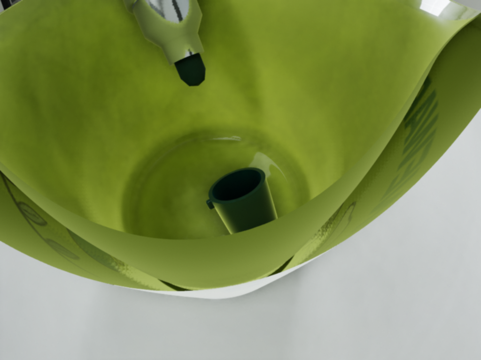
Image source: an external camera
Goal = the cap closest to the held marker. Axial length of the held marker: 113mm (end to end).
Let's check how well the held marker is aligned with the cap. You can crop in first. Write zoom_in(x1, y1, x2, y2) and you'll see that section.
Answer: zoom_in(80, 0, 380, 300)
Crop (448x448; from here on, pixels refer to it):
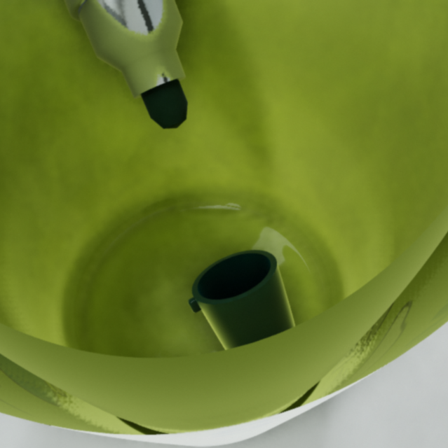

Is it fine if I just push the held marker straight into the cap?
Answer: Yes. It's lined up and straight, so push it straight in.
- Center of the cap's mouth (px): (233, 274)
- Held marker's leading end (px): (176, 128)
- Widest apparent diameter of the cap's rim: 78 px
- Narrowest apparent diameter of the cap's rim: 38 px
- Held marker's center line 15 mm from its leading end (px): (142, 45)
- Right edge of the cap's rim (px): (269, 259)
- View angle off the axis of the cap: 61.1 degrees
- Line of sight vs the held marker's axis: 87.6 degrees
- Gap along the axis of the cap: 0.030 m
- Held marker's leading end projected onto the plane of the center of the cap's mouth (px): (239, 276)
